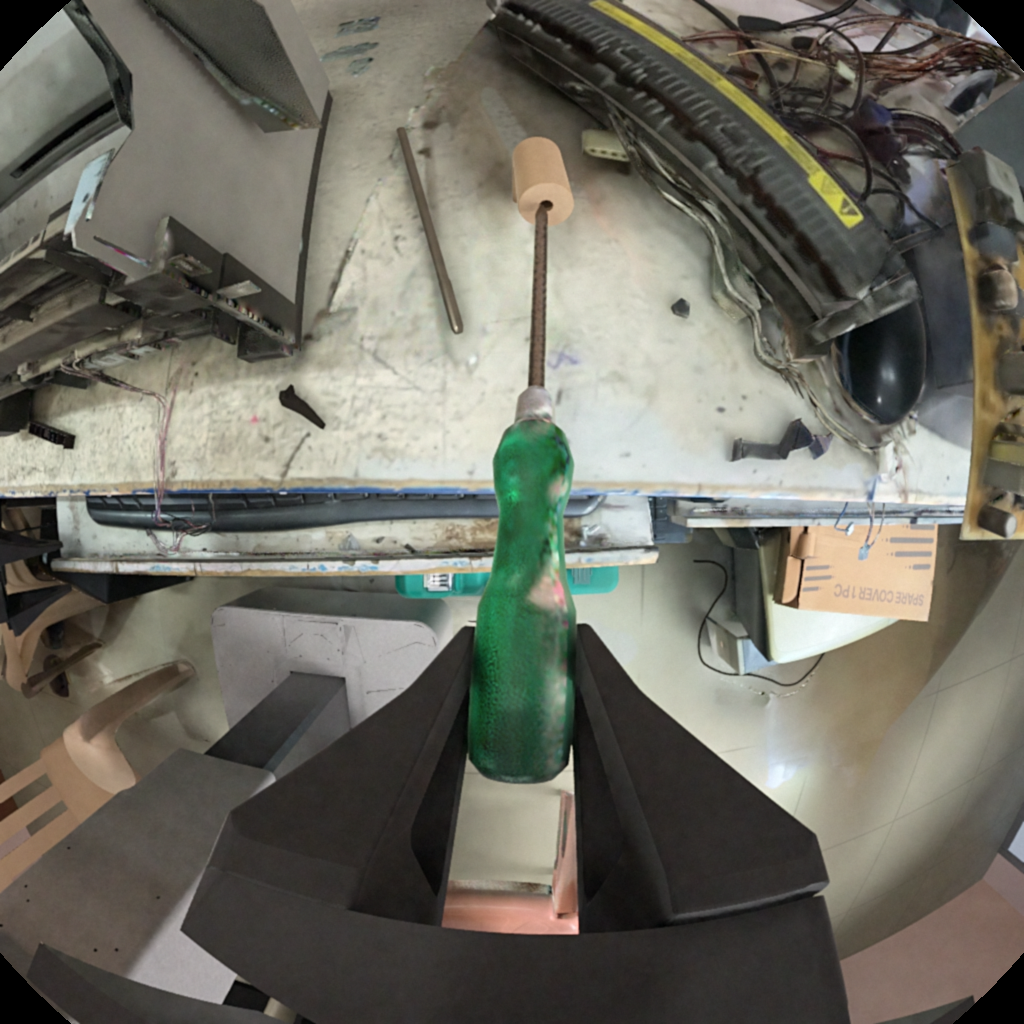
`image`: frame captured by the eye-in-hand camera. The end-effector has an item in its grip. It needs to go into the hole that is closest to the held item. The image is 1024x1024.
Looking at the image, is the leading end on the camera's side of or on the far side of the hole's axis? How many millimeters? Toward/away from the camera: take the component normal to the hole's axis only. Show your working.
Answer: Leading end at [541, 206], hole at [546, 205]
Gap along the axis ≈ 0.9 mm
Pushed straight in, it lands at [541, 205]
Its miss has a component of 1.5 px towards the camera
Scale that way ≈ 1.99 px/mm
Offset = 1.5 / 1.99 = 0.8 mm
Answer: 0.8 mm to the camera's side
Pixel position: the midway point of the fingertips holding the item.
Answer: [524, 643]
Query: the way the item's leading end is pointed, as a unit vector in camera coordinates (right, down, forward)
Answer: [0.05, -0.95, 0.31]
